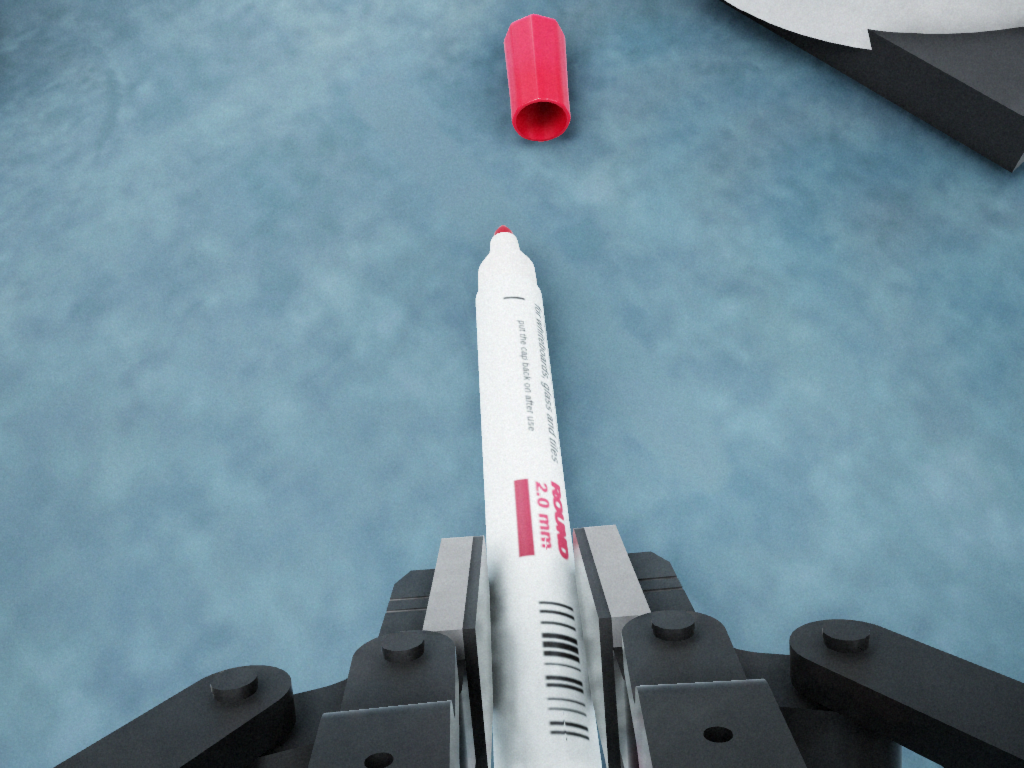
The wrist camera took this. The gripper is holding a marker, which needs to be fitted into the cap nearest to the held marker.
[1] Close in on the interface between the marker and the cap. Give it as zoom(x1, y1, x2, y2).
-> zoom(240, 0, 670, 430)
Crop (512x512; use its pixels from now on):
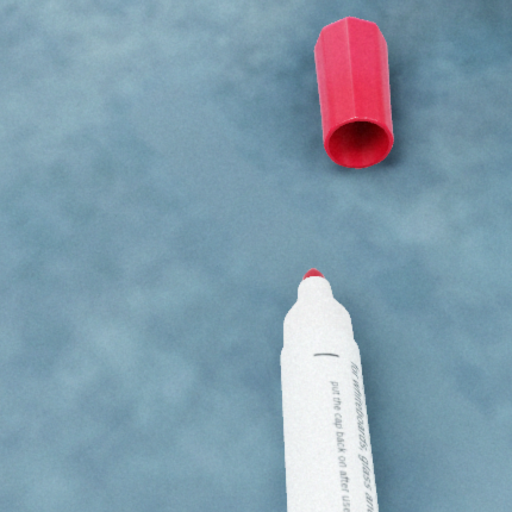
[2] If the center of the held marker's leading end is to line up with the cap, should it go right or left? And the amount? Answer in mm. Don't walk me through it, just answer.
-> 11.4 mm right
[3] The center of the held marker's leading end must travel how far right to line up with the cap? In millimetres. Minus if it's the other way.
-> 11.4
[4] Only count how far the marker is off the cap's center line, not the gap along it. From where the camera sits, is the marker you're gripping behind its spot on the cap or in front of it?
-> In front
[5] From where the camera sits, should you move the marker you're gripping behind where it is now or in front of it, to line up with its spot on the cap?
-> Behind
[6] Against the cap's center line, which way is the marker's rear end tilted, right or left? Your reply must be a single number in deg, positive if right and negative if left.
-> 1.4
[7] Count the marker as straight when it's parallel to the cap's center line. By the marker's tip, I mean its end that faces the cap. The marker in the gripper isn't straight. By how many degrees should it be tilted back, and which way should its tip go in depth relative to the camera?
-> 13.9°, tip toward the camera
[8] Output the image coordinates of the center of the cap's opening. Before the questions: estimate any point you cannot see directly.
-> (358, 144)
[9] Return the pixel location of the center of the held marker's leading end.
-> (312, 271)
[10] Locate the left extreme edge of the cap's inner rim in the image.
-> (328, 146)
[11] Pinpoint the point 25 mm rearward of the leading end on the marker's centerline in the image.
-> (319, 352)
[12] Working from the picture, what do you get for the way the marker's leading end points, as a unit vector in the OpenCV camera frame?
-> [-0.06, -0.71, 0.70]
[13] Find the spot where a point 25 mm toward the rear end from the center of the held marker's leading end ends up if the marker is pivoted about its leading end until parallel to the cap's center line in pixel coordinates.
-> (318, 374)
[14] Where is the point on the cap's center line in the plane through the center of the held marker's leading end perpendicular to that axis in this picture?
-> (370, 281)
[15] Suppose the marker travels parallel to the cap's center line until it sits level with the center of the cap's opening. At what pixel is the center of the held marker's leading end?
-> (305, 132)
